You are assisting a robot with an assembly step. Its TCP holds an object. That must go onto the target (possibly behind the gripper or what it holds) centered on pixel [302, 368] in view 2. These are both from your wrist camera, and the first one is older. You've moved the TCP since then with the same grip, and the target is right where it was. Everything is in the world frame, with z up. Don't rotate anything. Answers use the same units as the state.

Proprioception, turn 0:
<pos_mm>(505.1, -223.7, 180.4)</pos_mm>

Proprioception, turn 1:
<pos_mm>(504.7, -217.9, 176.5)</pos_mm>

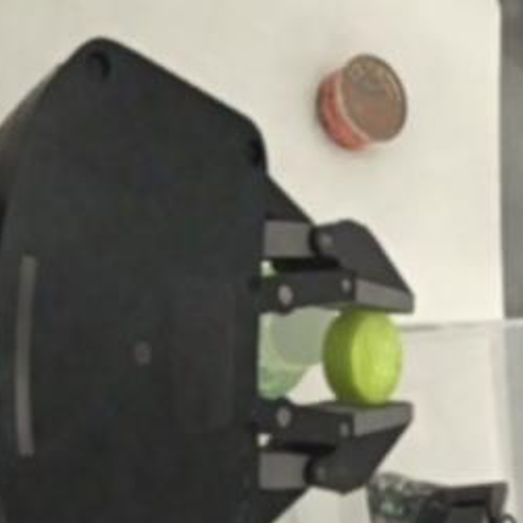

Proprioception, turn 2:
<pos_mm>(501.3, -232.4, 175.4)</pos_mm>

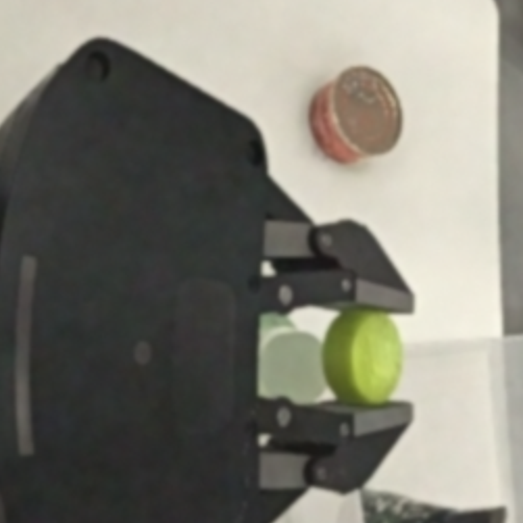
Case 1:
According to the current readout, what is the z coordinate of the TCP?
175.4
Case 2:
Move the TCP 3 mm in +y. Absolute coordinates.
(501.3, -229.4, 175.4)
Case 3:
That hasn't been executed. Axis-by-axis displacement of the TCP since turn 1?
(-3.4, -14.5, -1.1)
